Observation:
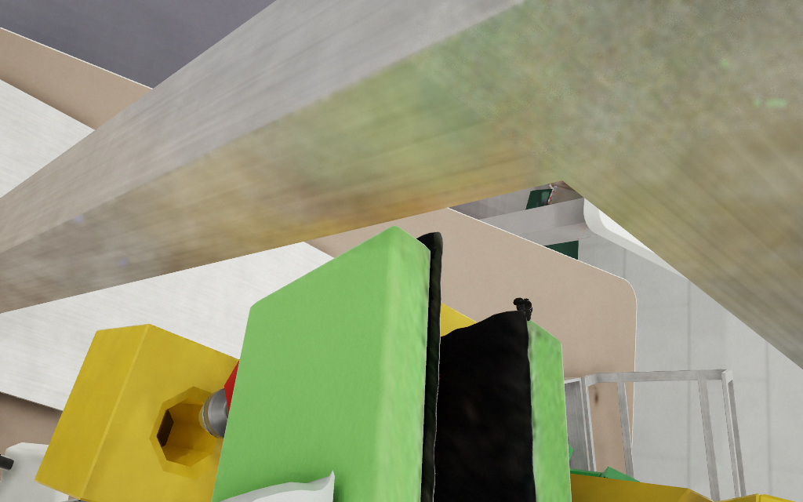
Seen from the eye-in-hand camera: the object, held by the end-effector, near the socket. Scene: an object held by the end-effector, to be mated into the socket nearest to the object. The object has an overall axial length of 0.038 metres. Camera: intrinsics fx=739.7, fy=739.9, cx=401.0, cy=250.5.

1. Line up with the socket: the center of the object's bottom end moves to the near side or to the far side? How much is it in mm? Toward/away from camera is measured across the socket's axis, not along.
Near side, 1.5 mm
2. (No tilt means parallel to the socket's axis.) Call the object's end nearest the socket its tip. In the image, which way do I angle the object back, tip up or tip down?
Tip up
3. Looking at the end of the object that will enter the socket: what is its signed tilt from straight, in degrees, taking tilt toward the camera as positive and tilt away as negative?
3°
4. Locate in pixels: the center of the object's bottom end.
(209, 417)
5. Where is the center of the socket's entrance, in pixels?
(194, 432)
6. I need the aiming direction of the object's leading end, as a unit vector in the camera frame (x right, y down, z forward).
[-0.70, 0.27, 0.66]
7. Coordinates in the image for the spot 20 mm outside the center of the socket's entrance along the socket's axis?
(266, 442)
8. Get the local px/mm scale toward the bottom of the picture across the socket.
7.3
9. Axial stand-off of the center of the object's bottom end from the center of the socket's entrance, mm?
0.8 mm
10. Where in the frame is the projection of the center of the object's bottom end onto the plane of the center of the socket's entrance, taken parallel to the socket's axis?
(206, 417)
